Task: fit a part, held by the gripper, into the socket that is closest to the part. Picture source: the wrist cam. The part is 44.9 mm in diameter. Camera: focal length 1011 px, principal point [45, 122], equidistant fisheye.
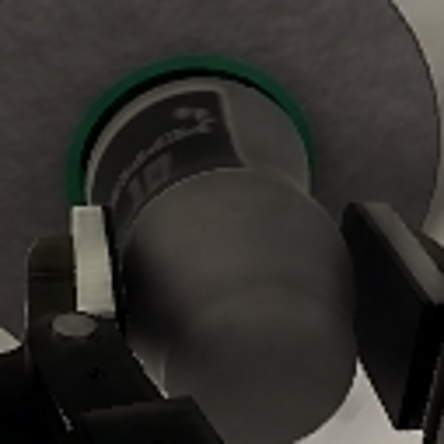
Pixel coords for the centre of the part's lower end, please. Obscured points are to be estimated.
[197, 184]
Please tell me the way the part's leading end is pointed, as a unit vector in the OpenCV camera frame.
[0.00, -0.34, 0.94]
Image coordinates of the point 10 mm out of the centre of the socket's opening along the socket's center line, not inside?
[199, 197]
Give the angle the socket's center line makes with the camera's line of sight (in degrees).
25.6
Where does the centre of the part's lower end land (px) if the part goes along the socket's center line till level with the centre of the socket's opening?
[195, 178]
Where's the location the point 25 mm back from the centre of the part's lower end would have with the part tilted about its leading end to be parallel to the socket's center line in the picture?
[217, 243]
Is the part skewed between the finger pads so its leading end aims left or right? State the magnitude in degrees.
0.2° right
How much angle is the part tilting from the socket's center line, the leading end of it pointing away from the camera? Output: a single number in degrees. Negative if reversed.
1.1
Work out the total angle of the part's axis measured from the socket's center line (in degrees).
1.3
